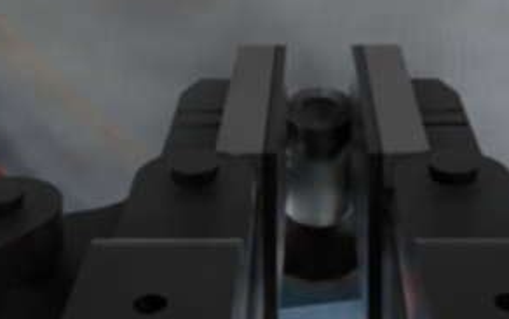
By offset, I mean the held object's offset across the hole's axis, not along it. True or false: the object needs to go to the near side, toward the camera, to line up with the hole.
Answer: True
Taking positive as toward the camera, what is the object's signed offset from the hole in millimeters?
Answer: -5.5 mm
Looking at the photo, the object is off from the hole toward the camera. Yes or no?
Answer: No
